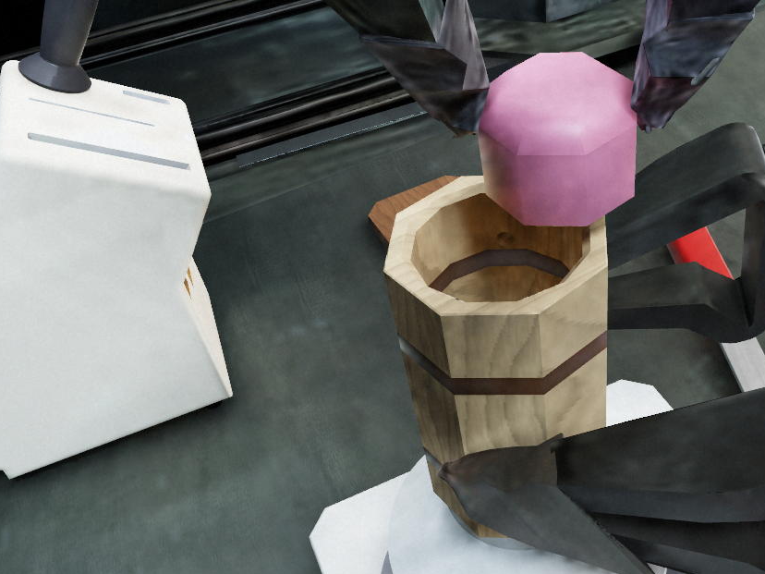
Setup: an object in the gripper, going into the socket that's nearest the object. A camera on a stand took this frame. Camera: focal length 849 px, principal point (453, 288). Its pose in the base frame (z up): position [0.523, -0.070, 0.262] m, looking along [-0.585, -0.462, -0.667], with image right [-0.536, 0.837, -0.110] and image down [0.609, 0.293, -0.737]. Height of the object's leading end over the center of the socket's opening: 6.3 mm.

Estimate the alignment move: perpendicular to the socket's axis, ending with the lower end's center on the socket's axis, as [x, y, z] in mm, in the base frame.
[10.8, -9.0, 0.0]
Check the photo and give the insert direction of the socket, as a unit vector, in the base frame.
[0.00, 0.00, -1.00]
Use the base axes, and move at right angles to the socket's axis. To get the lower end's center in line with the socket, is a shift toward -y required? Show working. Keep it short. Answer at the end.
Move to the right ≈ -13.3 mm, along [-0.52, 0.86, 0.00]
Move away from the viewer ≈ -4.6 mm, along [-0.86, -0.52, 0.00]
y: -13.3 × 0.86 + -4.6 × -0.52 = -9.0 mm
Answer: Yes
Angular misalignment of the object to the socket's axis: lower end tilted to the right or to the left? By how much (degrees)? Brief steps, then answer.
Lower end at (562, 193)
20 mm back along its center line: (557, 107)
If it were straight, that would be at (559, 100)
The difference has a component of 2.4 px to the left
At about 5.78 px/mm, that's 2.4 / 5.78 = 0.4 mm
Its top leans asin(0.4 / 20) = 1° that way, so its lower end points to the right
Answer: 1 degree right
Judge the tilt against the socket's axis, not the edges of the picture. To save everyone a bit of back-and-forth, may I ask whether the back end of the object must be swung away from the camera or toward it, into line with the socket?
Away
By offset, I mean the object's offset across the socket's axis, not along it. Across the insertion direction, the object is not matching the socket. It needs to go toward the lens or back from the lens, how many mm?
Toward the lens, 4.6 mm.
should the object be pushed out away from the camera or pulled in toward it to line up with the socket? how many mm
pulled in toward the camera, 4.6 mm
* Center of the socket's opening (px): (495, 238)
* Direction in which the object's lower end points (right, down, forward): [0.13, 0.66, 0.74]
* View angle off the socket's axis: 51 degrees
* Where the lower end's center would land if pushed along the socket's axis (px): (562, 219)
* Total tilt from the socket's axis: 6 degrees
